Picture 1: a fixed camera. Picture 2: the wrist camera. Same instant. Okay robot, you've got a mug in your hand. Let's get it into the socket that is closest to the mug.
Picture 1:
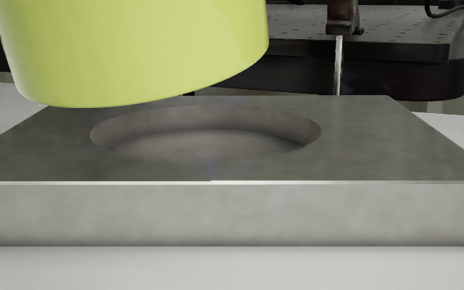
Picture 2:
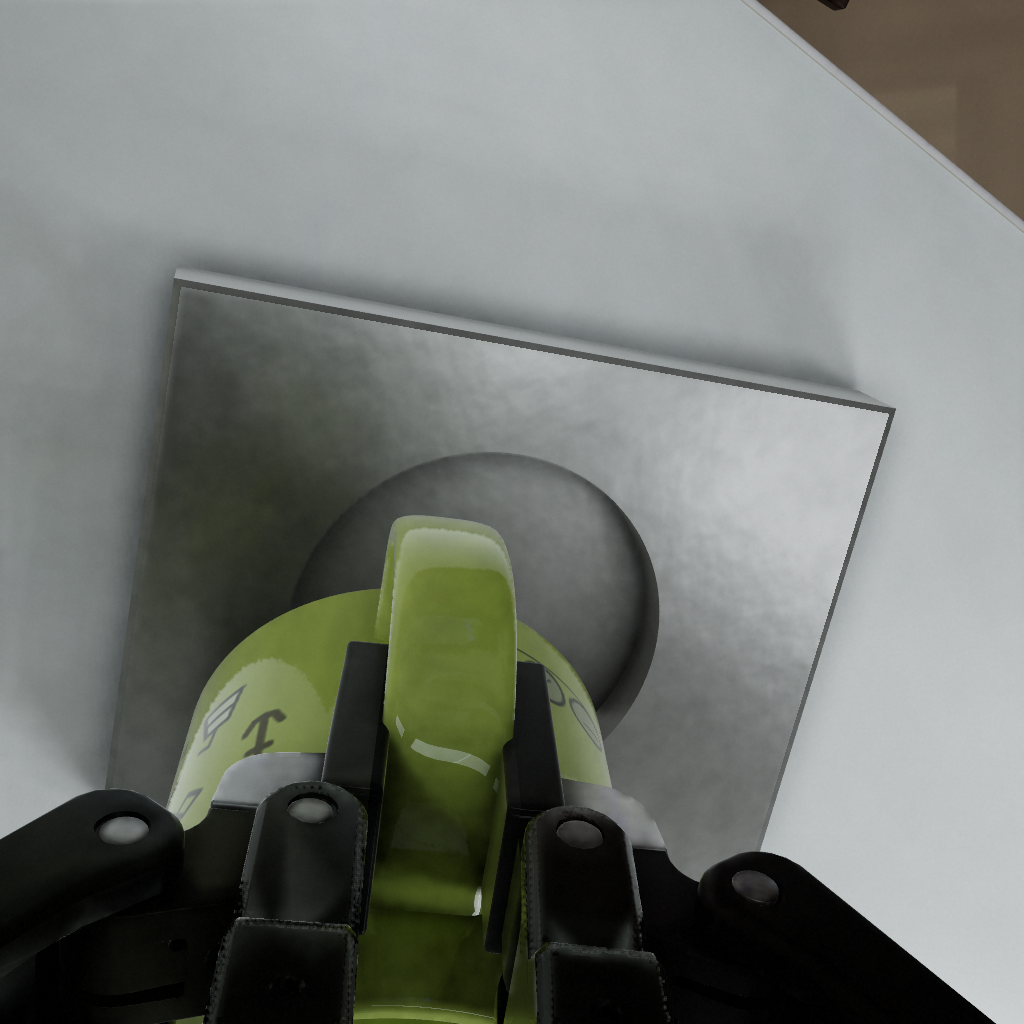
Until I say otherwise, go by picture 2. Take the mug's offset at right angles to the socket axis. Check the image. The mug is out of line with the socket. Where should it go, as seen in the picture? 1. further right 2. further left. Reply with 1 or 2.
1

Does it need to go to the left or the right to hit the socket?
right

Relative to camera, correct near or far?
Near

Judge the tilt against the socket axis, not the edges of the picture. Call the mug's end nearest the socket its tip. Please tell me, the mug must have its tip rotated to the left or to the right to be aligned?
To the left.

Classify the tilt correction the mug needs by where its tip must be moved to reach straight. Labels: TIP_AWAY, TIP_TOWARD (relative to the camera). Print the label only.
TIP_AWAY

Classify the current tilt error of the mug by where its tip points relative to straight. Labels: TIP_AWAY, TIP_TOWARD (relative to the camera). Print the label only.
TIP_TOWARD

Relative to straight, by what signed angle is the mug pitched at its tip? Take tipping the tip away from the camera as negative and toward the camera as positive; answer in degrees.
+7°
